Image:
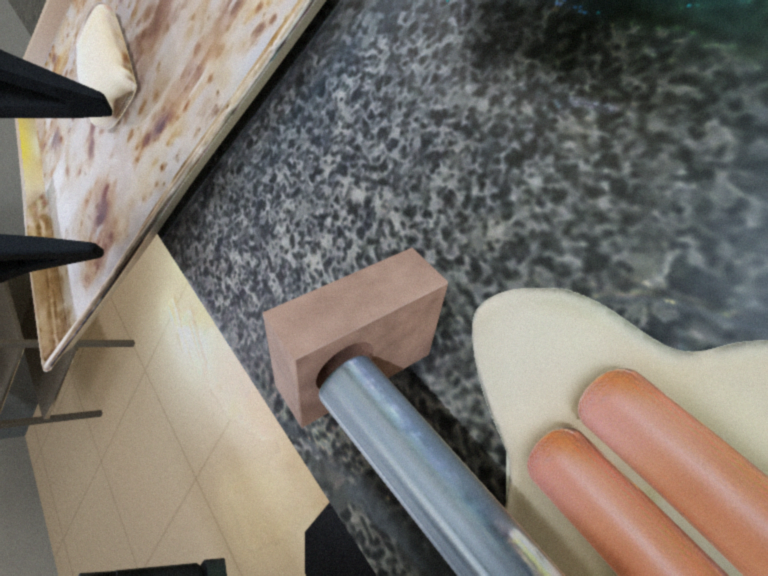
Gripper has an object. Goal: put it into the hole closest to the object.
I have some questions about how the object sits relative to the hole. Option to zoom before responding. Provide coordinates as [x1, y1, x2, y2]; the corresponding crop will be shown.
[250, 276, 550, 576]
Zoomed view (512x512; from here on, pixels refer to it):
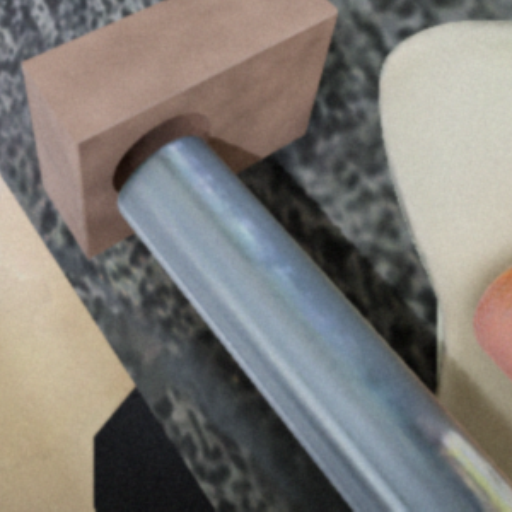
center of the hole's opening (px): [163, 155]
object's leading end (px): [160, 173]
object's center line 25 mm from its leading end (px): [235, 262]
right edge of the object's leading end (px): [202, 137]
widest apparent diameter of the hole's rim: 117 px
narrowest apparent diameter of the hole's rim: 52 px
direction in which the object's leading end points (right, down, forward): [-0.64, -0.63, 0.45]
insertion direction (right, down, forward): [-0.58, -0.63, 0.52]
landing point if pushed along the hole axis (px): [153, 162]
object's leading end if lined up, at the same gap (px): [171, 165]
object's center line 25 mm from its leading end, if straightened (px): [227, 265]

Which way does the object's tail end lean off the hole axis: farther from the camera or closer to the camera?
farther

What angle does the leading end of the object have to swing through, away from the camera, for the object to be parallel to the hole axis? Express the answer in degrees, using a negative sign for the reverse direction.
4

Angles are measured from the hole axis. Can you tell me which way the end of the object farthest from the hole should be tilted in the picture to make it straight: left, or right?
Left

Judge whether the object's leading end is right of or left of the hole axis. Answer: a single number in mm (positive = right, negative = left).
-2.7
